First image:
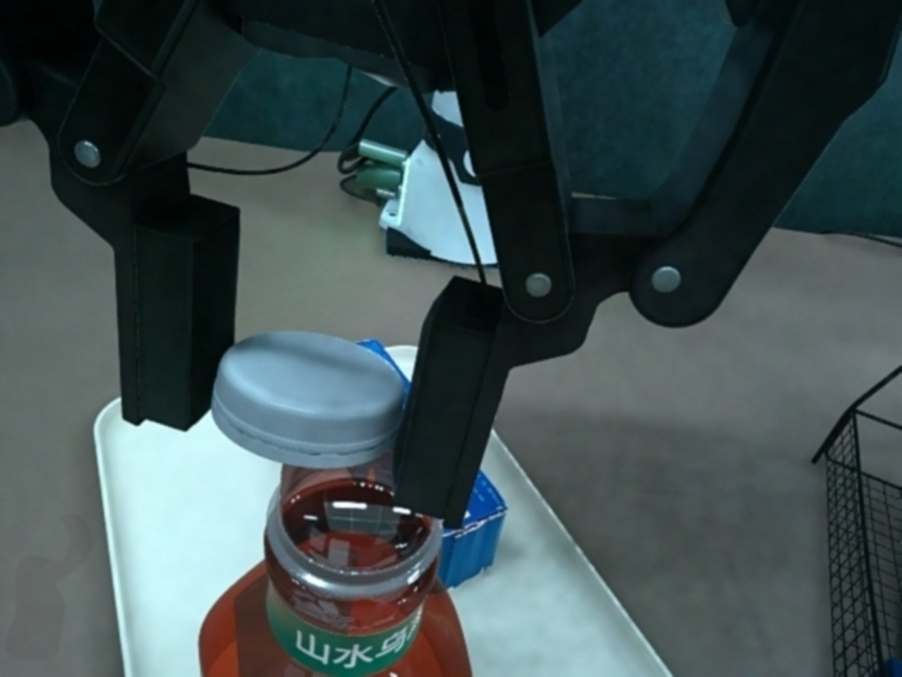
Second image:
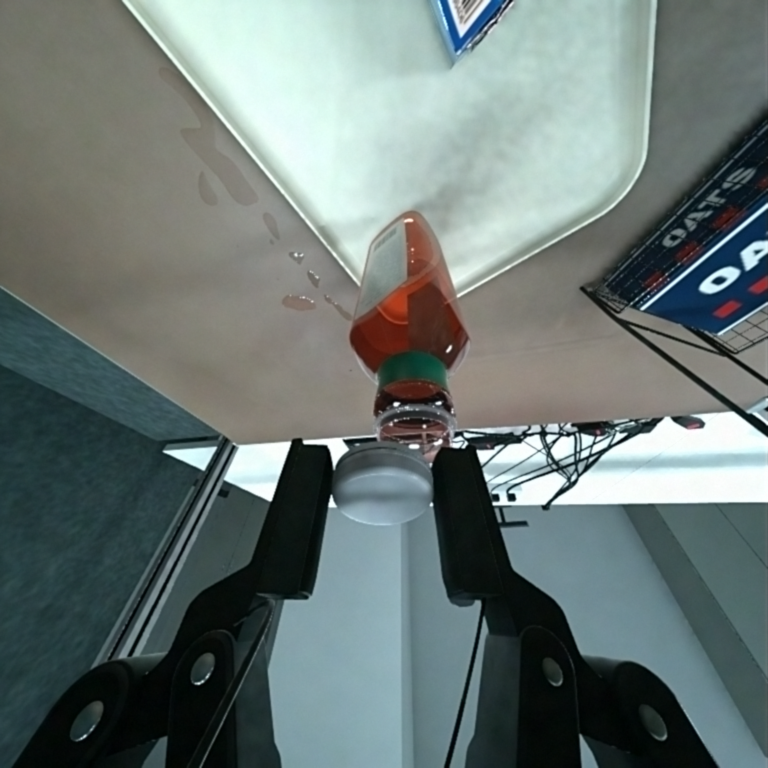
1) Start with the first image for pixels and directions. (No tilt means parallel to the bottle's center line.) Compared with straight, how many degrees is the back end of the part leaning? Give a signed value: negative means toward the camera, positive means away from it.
+15°
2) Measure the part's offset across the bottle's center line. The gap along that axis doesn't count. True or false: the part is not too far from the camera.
False
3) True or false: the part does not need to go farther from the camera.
True
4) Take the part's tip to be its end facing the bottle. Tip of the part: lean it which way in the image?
Right
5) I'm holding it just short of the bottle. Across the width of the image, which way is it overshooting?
To the left.
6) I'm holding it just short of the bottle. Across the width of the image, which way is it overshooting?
To the left.
